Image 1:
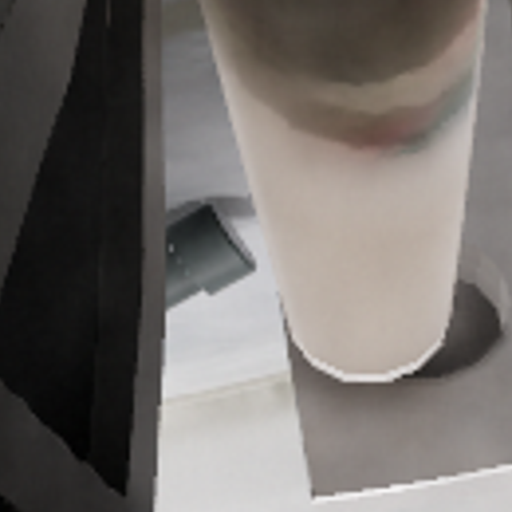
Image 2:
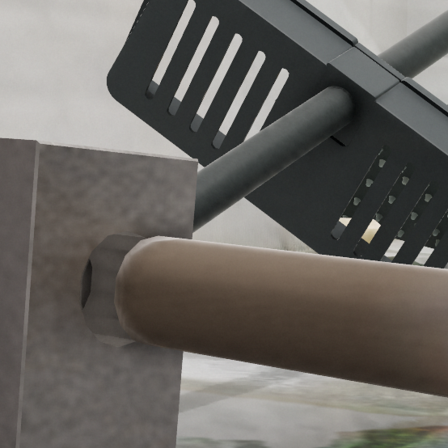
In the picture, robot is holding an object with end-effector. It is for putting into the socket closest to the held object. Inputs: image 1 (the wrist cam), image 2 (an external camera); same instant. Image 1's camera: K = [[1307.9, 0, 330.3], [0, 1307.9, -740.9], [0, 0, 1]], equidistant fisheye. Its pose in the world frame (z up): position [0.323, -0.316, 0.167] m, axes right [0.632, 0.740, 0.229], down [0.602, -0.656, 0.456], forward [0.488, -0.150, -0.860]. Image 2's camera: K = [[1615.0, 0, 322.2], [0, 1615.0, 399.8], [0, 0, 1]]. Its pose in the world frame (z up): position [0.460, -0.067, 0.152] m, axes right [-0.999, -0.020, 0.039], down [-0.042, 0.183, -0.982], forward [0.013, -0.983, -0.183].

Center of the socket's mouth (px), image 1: [424, 305]
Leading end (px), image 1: [369, 312]
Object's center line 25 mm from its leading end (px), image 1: [361, 272]
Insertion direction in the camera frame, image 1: [0.06, 0.87, 0.48]
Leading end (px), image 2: [152, 290]
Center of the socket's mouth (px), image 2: [122, 289]
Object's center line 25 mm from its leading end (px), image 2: [233, 301]
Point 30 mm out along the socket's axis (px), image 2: [219, 302]
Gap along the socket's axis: 1 mm
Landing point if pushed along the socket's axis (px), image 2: [149, 290]
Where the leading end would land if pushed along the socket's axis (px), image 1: [369, 313]

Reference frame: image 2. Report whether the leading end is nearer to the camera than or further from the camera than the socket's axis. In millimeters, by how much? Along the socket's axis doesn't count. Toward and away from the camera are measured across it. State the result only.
9 mm further

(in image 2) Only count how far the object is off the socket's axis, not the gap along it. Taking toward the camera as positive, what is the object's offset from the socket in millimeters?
-9 mm

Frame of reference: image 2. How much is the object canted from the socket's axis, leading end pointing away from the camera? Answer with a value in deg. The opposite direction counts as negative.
0

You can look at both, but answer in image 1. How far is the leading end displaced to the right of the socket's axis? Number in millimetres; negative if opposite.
-9
